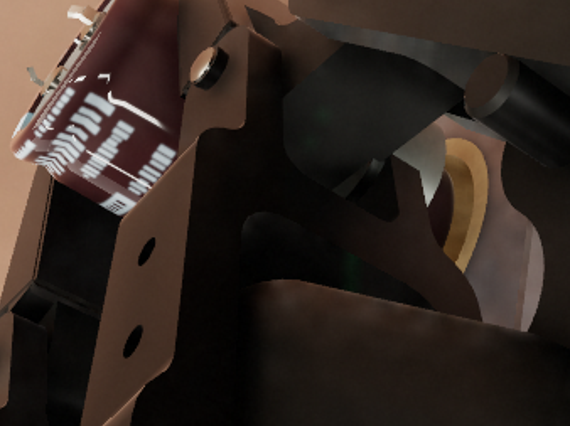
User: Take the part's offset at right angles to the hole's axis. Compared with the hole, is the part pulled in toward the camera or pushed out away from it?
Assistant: Pulled in
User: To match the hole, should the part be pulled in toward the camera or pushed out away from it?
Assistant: Pushed out
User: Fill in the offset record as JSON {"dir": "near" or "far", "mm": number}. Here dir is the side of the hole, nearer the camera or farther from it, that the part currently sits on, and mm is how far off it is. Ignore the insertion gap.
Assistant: {"dir": "near", "mm": 3.3}
